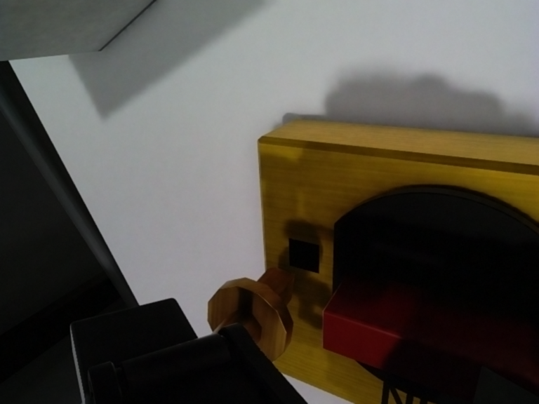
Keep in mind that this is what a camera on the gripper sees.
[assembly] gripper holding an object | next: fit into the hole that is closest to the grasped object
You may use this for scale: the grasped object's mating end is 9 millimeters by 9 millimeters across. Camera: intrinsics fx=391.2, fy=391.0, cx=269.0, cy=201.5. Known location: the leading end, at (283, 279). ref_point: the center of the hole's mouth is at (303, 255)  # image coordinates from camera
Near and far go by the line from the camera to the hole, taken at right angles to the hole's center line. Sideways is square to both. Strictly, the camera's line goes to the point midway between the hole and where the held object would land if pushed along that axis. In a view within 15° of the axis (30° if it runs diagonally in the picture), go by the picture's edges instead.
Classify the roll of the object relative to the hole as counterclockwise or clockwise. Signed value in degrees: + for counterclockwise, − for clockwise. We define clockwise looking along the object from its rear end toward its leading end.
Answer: -6

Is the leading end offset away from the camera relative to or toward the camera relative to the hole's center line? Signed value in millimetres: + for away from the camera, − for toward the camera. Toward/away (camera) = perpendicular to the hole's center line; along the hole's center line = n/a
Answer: 0.3

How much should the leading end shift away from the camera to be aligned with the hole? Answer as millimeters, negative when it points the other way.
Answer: -0.3

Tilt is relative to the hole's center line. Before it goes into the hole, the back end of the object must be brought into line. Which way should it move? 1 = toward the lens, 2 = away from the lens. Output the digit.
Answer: 2

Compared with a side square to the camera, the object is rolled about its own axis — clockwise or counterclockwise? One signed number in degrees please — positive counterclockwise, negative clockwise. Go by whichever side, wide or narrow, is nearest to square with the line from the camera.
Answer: 27

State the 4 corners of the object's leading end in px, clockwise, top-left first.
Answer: (273, 265), (296, 272), (293, 293), (271, 285)

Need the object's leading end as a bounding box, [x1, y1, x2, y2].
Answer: [271, 265, 296, 293]

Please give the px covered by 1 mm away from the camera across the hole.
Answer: 2.1

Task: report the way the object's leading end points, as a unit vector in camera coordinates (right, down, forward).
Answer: [0.42, -0.31, 0.85]

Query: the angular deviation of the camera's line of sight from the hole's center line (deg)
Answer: 40°

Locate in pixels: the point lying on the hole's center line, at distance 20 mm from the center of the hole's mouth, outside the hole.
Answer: (277, 286)

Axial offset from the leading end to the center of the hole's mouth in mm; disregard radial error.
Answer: 15.4 mm

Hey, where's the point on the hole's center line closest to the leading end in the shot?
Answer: (284, 278)

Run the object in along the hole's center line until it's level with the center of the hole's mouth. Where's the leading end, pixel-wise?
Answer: (303, 256)
